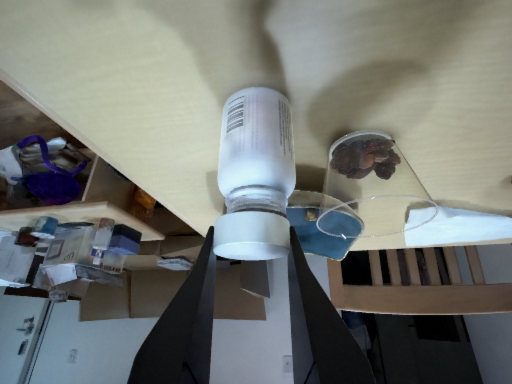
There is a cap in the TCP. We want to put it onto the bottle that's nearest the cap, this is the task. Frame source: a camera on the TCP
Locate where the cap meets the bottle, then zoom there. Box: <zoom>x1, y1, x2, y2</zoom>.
<zoom>190, 160, 310, 280</zoom>
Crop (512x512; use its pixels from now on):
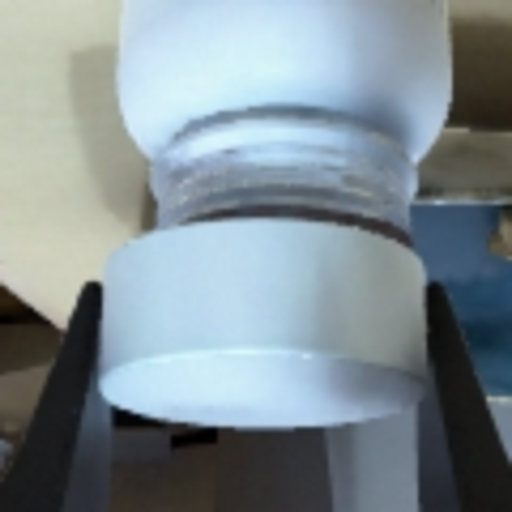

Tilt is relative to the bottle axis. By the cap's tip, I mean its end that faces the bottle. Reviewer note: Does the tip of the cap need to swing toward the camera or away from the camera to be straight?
The tip needs to swing 2° away from the camera.

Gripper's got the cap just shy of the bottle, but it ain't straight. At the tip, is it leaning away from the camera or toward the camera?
Toward

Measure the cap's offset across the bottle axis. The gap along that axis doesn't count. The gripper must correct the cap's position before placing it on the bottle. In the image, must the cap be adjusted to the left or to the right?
To the right

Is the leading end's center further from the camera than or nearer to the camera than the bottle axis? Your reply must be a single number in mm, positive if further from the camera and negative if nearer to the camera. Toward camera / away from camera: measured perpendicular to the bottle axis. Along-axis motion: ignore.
-1.8

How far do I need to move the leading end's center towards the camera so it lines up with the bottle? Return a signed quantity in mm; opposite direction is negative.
-1.8

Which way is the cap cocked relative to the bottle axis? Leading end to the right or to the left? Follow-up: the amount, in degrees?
0 degrees
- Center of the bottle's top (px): (285, 260)
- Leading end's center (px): (264, 274)
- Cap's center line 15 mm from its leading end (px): (263, 381)
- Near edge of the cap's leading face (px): (263, 216)
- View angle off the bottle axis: 69 degrees
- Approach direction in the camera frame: [0.01, -0.89, 0.45]
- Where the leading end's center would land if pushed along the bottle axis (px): (264, 256)
